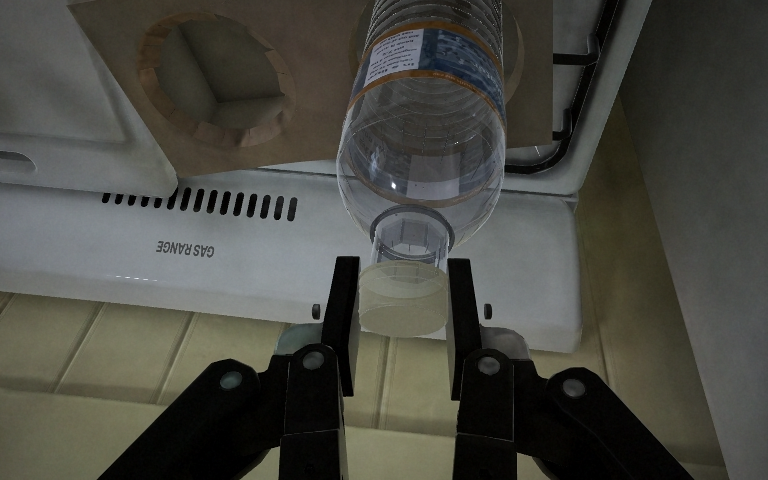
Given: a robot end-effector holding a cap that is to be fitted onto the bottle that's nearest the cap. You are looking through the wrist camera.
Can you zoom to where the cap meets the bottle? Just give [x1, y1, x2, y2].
[280, 170, 470, 360]
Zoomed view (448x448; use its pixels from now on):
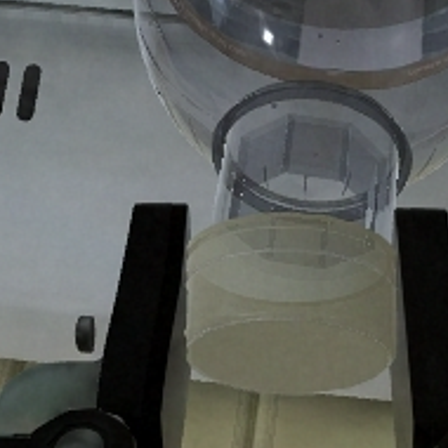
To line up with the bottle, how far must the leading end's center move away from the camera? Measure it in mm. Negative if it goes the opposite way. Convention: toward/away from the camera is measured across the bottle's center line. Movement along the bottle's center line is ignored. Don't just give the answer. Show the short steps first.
Leading end at [290, 262], bottle at [303, 219]
Gap along the axis ≈ 10.8 mm
Pushed straight on, it lands at [297, 198]
Its miss has a component of 20.2 px closer to the camera
Scale that way ≈ 4.74 px/mm
Offset = 20.2 / 4.74 = 4.3 mm
=> 4.3
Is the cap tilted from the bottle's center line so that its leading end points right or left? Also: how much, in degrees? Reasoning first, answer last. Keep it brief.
Leading end at [290, 262]
10 mm back along its center line: [288, 335]
If it were straight, that would be at [282, 326]
The difference has a component of 7.0 px right
At about 8.1 px/mm, that's 7.0 / 8.1 = 0.9 mm
Its back end leans asin(0.9 / 10) = 5° that way, so its leading end points left
=> 5° left
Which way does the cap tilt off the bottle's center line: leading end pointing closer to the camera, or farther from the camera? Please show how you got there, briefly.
If it were straight, the cap would be seen about 53° from end-on
It's seen about 64° from end-on
Its back end leans 64 - 53 = 11° farther from the camera, so its leading end points closer to the camera
=> Closer
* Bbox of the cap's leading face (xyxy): [182, 212, 398, 306]
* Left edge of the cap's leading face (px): [182, 257]
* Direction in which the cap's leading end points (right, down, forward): [0.04, -0.87, 0.50]
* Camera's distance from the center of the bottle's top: 17.7 cm
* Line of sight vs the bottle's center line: 51°
